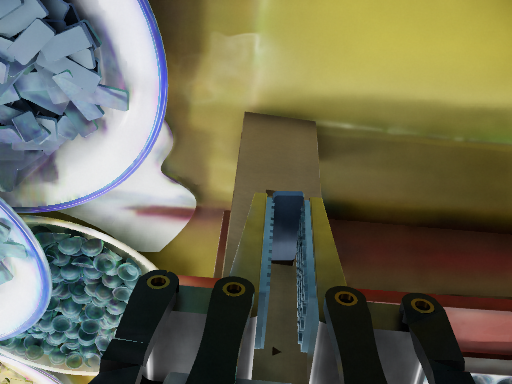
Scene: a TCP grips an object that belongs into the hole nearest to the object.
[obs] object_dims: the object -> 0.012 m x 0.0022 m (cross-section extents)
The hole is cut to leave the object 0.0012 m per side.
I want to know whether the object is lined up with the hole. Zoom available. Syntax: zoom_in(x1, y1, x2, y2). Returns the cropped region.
zoom_in(220, 180, 370, 330)
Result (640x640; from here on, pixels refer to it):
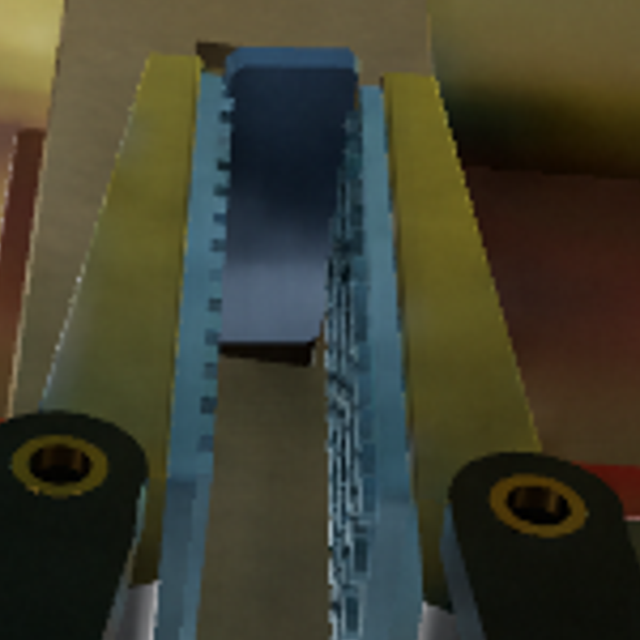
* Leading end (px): [260, 337]
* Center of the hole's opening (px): [247, 342]
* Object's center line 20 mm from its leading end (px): [279, 179]
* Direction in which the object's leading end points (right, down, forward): [-0.06, 0.80, 0.60]
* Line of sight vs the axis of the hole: 45°
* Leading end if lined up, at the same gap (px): [259, 288]
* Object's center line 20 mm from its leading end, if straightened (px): [294, 184]
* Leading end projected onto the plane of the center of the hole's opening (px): [247, 391]

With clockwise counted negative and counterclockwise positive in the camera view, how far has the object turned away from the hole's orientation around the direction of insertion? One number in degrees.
+7°

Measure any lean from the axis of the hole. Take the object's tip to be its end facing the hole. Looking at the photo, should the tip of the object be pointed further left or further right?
It should be pointed further left.

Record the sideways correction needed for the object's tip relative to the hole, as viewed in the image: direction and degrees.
Left, 4°

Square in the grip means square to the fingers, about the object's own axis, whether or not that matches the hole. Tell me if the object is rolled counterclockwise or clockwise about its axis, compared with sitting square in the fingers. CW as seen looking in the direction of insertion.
Counterclockwise

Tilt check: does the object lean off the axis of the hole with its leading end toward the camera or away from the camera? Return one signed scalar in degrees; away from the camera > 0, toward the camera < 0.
-1

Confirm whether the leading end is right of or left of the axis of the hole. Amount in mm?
Right, 1 mm

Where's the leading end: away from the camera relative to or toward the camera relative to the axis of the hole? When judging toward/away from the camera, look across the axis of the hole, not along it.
Toward

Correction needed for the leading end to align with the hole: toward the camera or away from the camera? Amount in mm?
Away, 7 mm
